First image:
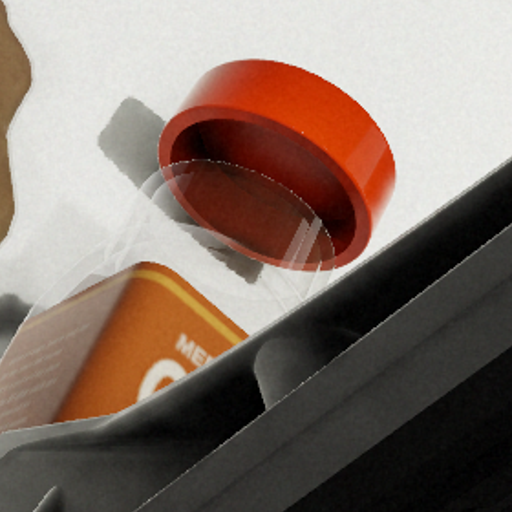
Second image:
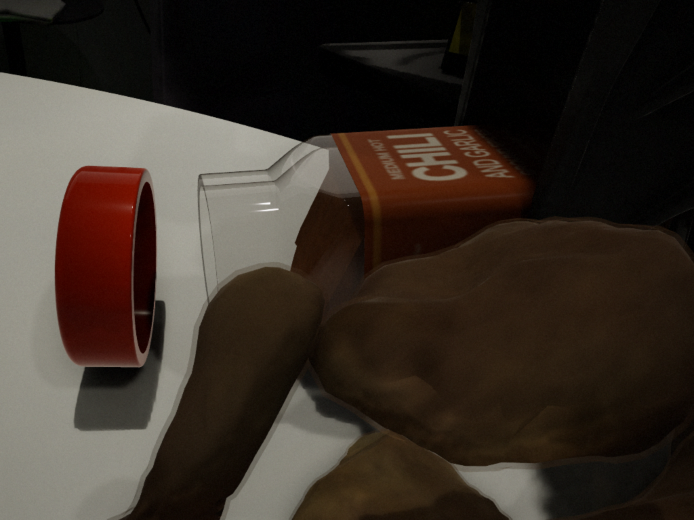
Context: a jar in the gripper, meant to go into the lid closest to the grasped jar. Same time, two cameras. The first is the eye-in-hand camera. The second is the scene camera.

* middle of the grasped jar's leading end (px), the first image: [233, 238]
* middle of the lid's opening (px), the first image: [261, 194]
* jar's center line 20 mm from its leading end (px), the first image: [193, 321]
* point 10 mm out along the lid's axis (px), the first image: [238, 233]
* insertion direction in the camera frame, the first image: [0.47, -0.79, 0.39]
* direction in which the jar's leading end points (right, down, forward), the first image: [0.38, -0.79, 0.49]
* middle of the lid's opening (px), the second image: [145, 267]
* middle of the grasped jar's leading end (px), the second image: [208, 259]
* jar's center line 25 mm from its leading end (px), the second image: [318, 248]
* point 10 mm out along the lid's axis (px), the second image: [191, 268]
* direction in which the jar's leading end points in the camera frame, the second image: [-0.98, 0.10, -0.16]
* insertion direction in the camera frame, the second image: [-0.98, -0.03, -0.21]
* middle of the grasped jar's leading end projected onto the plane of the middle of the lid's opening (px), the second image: [143, 257]
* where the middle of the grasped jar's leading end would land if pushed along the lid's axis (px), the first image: [266, 183]

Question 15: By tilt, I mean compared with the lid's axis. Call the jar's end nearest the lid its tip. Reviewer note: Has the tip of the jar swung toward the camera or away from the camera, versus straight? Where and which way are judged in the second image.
The tip has swung 3.1° away from the camera.

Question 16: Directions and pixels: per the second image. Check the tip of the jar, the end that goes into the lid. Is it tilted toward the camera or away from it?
Away from it

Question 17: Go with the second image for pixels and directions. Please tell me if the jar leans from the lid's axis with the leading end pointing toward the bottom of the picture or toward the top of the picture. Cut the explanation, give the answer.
down

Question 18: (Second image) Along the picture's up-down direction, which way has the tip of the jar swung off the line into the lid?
Downward

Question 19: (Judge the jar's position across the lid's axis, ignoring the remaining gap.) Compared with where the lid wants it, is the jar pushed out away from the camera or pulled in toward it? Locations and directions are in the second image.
Pulled in

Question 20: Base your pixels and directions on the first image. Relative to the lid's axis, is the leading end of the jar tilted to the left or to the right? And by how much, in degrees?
4.1° left
